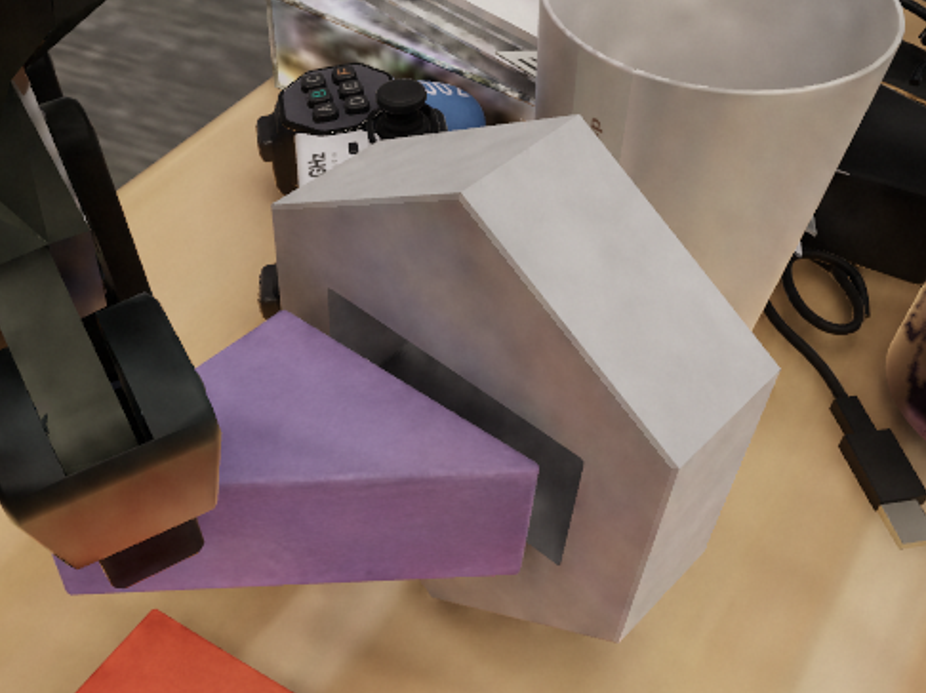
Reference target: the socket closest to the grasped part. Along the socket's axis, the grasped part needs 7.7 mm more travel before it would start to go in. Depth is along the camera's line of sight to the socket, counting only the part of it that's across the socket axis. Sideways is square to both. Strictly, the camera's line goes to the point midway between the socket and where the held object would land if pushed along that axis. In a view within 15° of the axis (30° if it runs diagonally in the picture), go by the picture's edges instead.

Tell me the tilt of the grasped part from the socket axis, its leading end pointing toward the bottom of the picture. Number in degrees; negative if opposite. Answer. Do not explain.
-2

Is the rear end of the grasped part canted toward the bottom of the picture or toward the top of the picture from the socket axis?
Down
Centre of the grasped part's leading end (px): (402,437)

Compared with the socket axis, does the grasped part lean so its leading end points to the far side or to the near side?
Far side

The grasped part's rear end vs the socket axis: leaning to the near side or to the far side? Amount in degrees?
Near side, 3 deg
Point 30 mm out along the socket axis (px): (351,498)
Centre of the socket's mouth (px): (442,425)
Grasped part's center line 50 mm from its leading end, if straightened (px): (240,565)
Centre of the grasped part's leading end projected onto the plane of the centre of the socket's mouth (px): (424,419)

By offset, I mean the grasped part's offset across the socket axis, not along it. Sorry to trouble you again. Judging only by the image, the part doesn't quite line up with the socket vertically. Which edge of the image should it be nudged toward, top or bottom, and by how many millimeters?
Bottom, 3.8 mm

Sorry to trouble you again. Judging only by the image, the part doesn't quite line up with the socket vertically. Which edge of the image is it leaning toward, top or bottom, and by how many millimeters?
Top, 3.8 mm

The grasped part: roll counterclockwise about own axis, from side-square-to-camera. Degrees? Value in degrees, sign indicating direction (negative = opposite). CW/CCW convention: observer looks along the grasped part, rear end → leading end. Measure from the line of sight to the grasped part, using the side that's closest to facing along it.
29

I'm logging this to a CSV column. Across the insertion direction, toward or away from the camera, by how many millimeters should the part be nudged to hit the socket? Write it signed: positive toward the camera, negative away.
5.0
